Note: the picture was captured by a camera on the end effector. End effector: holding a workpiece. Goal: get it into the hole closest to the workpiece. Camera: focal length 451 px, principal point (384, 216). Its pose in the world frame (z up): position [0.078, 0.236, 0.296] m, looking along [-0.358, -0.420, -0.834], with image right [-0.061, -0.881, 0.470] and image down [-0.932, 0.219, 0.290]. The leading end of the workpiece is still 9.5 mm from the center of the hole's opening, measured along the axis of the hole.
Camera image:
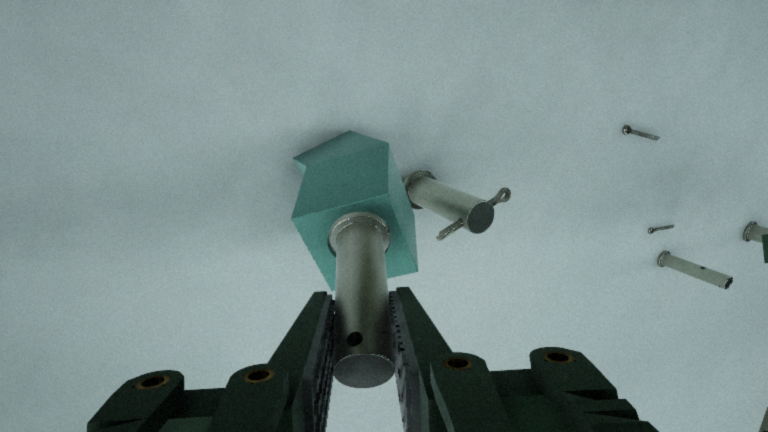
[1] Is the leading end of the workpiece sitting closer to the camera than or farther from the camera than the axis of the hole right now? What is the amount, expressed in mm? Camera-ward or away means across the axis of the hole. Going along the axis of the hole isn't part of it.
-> closer, 12.7 mm
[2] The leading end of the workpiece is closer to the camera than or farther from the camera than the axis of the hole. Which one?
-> closer
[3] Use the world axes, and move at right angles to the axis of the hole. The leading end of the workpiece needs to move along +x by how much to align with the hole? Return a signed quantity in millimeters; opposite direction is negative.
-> -12.0
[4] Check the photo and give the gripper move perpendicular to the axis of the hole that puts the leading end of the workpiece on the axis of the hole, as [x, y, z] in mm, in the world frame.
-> [-12.0, 0.6, -4.2]
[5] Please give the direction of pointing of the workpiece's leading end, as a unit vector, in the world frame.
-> [0.29, -0.41, -0.86]
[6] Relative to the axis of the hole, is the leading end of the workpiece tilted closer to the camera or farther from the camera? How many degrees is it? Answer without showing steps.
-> closer, 1°
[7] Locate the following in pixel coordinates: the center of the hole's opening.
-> (358, 243)
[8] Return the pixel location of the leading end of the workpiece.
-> (359, 235)
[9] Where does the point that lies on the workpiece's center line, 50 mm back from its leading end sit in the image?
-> (363, 330)
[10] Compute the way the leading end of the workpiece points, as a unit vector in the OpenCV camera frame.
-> [-0.06, -0.61, 0.79]
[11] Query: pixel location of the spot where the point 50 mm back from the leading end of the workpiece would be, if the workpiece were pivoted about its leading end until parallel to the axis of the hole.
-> (351, 329)
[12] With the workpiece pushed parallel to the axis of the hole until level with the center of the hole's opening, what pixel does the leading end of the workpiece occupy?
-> (361, 221)
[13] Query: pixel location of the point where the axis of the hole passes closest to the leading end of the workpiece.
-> (356, 257)
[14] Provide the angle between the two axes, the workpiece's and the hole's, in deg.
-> 5°
